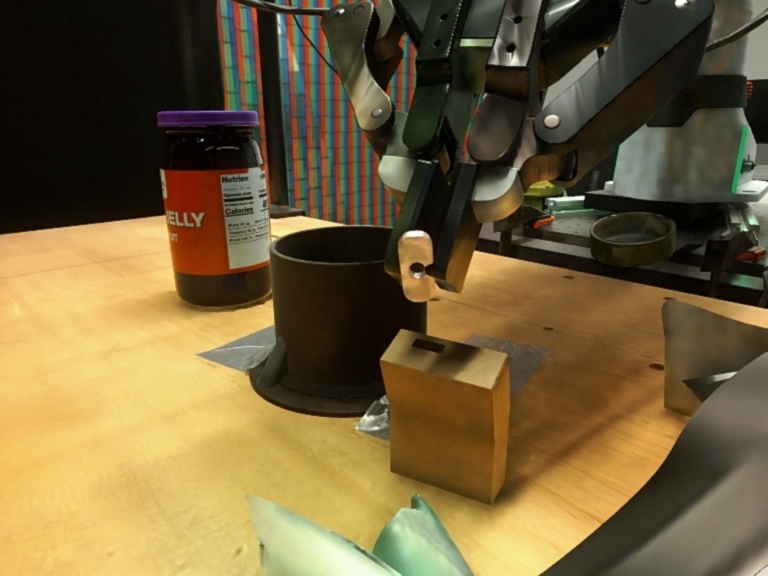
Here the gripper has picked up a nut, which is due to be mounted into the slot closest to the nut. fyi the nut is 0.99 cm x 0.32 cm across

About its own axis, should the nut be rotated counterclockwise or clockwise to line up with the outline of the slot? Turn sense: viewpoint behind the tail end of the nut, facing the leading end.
clockwise
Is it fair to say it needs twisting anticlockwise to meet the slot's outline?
No
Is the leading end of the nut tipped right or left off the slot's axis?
left
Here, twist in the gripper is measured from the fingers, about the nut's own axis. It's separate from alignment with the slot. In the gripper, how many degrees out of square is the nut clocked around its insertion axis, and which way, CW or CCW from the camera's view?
25° CCW
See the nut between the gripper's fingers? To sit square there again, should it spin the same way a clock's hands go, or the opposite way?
It should spin the same way as a clock's hands, by 25°.
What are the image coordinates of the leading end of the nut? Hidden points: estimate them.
(420, 299)
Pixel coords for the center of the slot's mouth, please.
(428, 345)
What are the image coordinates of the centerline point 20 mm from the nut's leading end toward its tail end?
(414, 245)
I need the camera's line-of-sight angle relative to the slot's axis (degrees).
47 degrees
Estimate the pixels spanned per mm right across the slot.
3.0
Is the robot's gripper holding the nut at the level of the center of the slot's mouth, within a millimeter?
no
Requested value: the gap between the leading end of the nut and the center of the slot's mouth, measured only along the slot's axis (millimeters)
20 mm
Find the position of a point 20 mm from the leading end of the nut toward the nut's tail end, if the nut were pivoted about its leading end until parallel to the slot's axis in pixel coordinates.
(413, 245)
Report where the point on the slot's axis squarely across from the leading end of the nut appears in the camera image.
(421, 298)
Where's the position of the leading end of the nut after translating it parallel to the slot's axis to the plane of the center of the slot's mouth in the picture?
(427, 346)
